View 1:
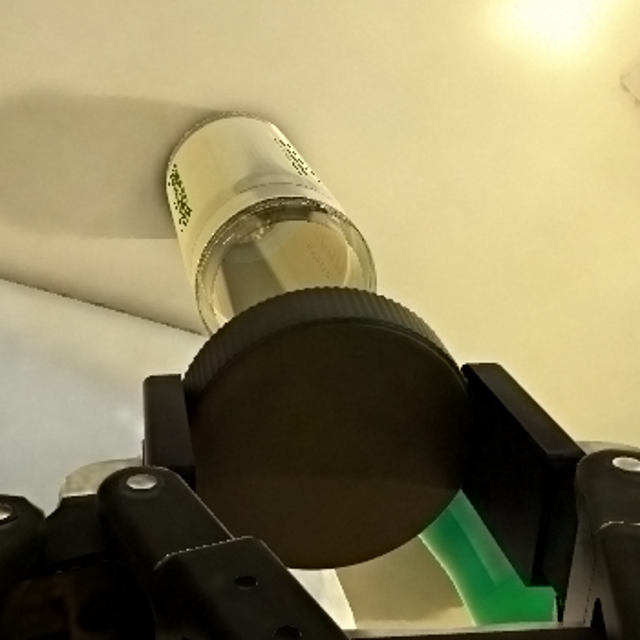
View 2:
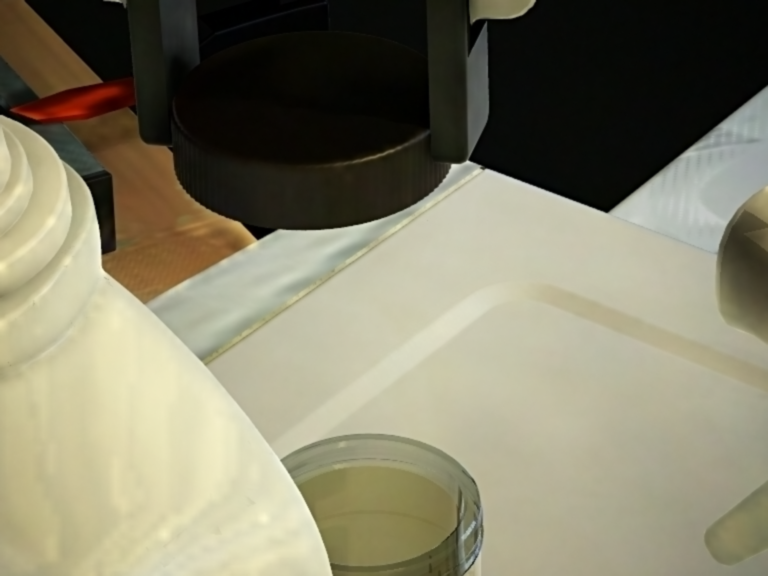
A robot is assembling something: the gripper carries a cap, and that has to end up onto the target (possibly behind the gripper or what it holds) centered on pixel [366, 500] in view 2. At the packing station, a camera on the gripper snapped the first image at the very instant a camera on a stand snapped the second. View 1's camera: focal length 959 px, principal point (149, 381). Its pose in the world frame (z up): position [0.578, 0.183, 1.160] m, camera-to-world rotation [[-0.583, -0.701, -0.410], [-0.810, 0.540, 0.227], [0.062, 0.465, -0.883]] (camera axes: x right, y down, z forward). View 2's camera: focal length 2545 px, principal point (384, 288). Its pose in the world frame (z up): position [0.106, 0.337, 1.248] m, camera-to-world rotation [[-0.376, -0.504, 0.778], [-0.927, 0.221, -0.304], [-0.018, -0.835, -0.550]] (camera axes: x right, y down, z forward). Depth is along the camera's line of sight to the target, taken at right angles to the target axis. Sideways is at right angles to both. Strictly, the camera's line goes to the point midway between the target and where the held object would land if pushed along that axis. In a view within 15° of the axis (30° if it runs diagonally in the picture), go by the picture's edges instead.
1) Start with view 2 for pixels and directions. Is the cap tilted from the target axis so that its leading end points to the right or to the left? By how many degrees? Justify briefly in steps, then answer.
Leading end at (314, 156)
10 mm back along its center line: (311, 109)
If it were straight, that would be at (312, 109)
The difference has a component of 0.8 px to the left
At about 5.53 px/mm, that's 0.8 / 5.53 = 0.1 mm
Its rear end leans asin(0.1 / 10) = 1° that way, so its leading end points to the right
Answer: 1° right
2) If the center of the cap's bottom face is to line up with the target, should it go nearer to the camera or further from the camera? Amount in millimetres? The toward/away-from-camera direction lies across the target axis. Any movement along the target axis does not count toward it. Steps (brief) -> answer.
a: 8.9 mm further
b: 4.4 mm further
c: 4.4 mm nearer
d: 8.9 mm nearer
View 2: leading end at (314, 156), target at (366, 500)
View 1: leading end at (314, 416), target at (288, 294)
Let g be the gap along the axis, d the offset away from view 2's camera, and s the offset to the right in view 2
s ≈ -7.6 mm
In view 2 it looks 62.8 mm out along the axis: 0.79 g + 0.62 d + 0.01 s = 62.8
In view 1 it looks 21.9 mm out along the axis: 0.43 g - 0.88 d + 0.19 s = 21.9
Solving: g = 72.6 mm, d = 8.9 mm
Answer: d
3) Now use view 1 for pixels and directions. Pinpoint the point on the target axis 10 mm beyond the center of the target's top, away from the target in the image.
(296, 310)
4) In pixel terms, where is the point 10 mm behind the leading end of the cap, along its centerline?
(326, 445)
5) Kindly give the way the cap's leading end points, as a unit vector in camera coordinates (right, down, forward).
[-0.05, -0.47, 0.88]
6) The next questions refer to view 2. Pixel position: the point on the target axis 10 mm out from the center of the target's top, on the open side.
(364, 459)
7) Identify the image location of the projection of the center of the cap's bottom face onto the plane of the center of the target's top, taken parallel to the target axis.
(326, 473)
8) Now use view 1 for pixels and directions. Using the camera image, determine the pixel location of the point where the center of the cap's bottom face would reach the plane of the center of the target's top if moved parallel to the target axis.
(251, 270)
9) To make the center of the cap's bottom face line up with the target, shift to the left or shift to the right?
Right
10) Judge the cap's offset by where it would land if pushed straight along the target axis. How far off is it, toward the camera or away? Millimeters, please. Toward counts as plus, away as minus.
+10.2 mm
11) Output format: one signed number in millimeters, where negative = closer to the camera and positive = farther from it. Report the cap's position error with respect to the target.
-10.2
